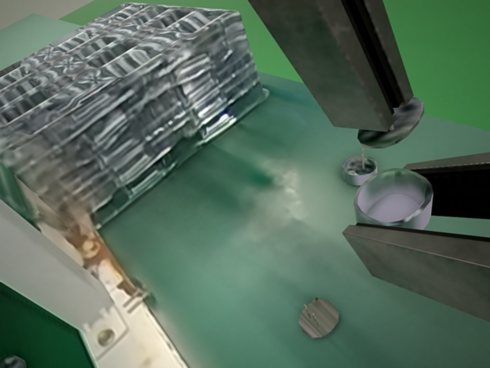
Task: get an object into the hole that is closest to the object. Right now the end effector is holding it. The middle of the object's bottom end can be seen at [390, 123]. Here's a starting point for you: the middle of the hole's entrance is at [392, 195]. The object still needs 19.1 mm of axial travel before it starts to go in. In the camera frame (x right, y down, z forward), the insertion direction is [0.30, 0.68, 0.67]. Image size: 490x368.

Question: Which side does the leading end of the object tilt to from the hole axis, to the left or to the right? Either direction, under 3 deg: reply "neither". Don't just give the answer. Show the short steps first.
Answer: Leading end at [390, 123]
10 mm back along its center line: [379, 101]
If it were straight, that would be at [389, 98]
The difference has a component of 10.6 px to the left
At about 3.33 px/mm, that's 10.6 / 3.33 = 3.2 mm
Its upper end leans asin(3.2 / 10) = 19° that way, so its leading end points to the right
=> Right
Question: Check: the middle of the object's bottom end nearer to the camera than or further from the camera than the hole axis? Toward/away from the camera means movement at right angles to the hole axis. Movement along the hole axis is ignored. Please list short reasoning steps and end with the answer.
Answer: Leading end at [390, 123], hole at [392, 195]
Gap along the axis ≈ 19.1 mm
Pushed straight in, it lands at [390, 163]
Its miss has a component of 32.2 px further from the camera
Scale that way ≈ 1.97 px/mm
Offset = 32.2 / 1.97 = 16.3 mm
=> Further
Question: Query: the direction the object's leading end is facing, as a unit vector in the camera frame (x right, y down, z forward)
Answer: [0.58, 0.63, 0.52]
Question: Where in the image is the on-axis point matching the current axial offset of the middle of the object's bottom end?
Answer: [391, 155]
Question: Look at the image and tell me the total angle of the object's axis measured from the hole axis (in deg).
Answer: 19 deg
